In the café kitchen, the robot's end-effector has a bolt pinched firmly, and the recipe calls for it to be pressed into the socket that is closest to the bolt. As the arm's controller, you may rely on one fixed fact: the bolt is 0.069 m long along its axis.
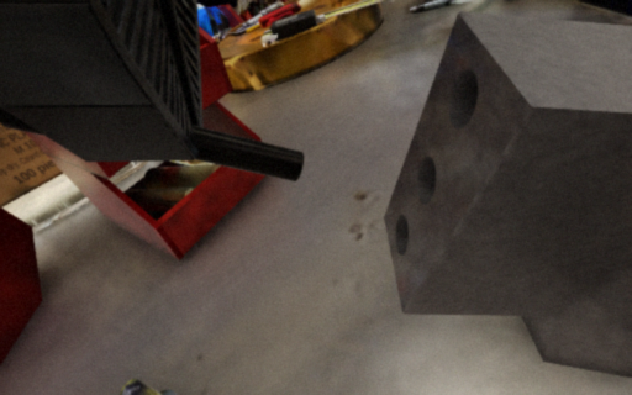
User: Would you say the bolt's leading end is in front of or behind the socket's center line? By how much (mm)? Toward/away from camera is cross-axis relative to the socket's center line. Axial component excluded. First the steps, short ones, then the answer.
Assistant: Leading end at (300, 167), socket at (426, 180)
Gap along the axis ≈ 34.2 mm
Pushed straight in, it lands at (421, 172)
Its miss has a component of 5.1 px away from the viewer
Scale that way ≈ 1.38 px/mm
Offset = 5.1 / 1.38 = 3.7 mm
Answer: behind, 3.7 mm
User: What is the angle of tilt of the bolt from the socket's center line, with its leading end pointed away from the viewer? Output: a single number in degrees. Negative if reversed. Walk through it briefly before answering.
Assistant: If it were straight, the bolt would be seen about 88° from end-on
It's seen about 80° from end-on
Its back end leans 88 - 80 = 8° toward the viewer, so its leading end points away from the viewer
Answer: +8
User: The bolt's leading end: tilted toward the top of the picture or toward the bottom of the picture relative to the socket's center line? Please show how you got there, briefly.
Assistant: Leading end at (300, 167)
20 mm back along its center line: (226, 150)
If it were straight, that would be at (226, 163)
The difference has a component of 13.2 px toward the top of the picture
At about 3.79 px/mm, that's 13.2 / 3.79 = 3.5 mm
Its back end leans asin(3.5 / 20) = 10° that way, so its leading end points toward the bottom of the picture
Answer: down
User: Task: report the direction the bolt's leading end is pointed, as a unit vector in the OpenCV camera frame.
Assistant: [0.95, 0.20, 0.23]
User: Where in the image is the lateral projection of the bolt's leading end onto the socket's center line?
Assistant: (300, 174)
